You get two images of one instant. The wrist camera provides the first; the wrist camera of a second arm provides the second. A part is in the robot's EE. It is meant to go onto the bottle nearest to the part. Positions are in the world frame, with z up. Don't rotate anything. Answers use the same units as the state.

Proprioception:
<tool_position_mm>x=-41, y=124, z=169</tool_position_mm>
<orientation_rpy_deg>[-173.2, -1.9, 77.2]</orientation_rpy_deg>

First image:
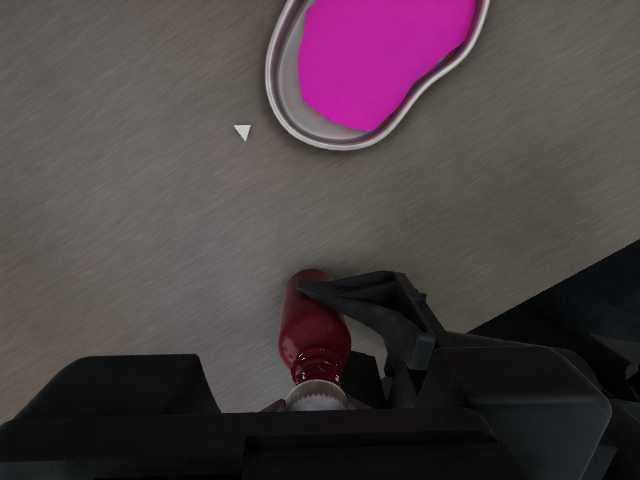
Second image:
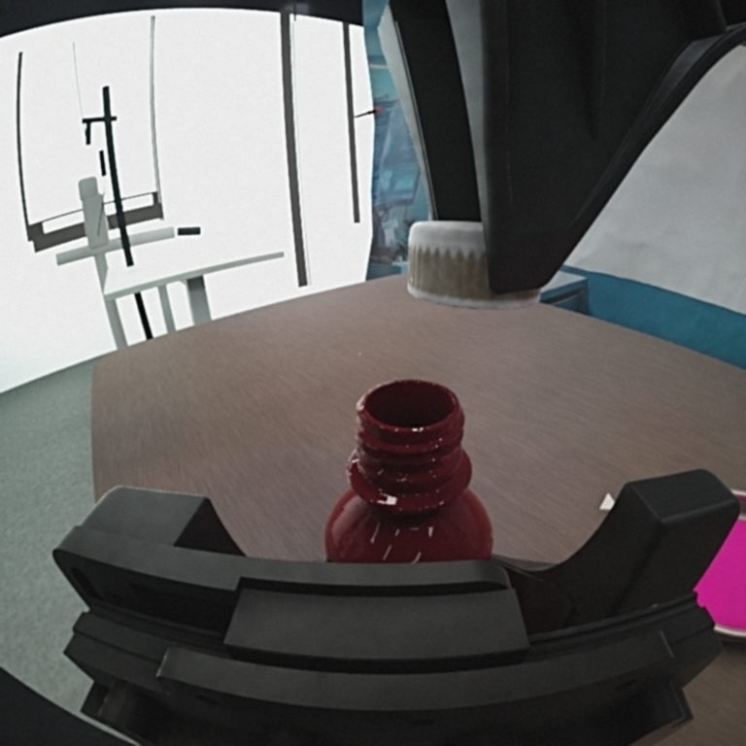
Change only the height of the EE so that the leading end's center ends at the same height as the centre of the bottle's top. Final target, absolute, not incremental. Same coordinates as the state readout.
x=-41, y=124, z=144
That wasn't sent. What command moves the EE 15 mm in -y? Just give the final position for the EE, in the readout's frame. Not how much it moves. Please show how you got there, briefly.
Now at x=-41, y=124, z=169
Move by x=0, y=-15, z=0
x: -41 + 0 = -41
y: 124 - 15 = 109
z: 169 + 0 = 169
Answer: x=-41, y=109, z=169
